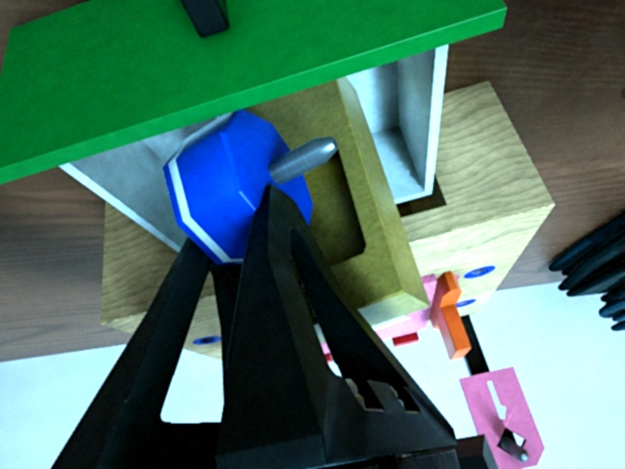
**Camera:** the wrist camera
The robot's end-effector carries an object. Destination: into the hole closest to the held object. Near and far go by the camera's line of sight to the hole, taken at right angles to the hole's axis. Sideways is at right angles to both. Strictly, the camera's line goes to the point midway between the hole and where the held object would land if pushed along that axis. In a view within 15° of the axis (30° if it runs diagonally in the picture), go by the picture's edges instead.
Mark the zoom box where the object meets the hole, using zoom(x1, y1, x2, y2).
zoom(200, 40, 460, 300)
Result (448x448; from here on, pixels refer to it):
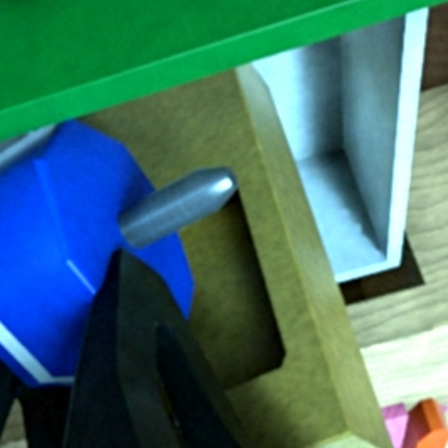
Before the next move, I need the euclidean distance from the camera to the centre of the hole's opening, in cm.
15.0 cm
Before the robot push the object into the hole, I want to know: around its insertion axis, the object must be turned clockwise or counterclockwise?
Counterclockwise
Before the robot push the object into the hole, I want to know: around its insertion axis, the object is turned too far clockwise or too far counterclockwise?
Too far clockwise
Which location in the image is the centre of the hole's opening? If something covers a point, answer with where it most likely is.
[193, 287]
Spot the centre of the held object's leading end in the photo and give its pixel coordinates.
[136, 271]
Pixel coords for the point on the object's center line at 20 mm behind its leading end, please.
[82, 259]
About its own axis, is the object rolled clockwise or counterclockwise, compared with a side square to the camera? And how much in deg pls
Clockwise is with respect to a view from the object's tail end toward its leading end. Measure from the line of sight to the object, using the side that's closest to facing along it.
33.8 degrees counterclockwise
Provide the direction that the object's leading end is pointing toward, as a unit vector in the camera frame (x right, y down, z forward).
[0.45, 0.04, 0.89]
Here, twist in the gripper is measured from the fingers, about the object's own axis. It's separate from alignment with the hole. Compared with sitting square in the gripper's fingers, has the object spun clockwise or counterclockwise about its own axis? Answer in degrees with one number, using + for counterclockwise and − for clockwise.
-1.5
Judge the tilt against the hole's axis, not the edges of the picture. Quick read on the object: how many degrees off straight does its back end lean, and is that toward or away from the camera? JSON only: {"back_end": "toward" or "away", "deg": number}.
{"back_end": "toward", "deg": 11.9}
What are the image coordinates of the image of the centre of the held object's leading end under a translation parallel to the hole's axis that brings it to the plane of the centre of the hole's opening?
[144, 276]
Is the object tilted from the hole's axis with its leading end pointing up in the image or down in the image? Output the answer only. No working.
up
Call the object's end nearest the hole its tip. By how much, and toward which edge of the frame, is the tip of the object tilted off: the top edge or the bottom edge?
10.4° toward the top edge
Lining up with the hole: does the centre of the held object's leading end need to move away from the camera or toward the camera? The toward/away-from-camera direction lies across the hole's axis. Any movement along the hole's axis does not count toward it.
toward
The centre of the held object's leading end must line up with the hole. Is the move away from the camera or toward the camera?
toward
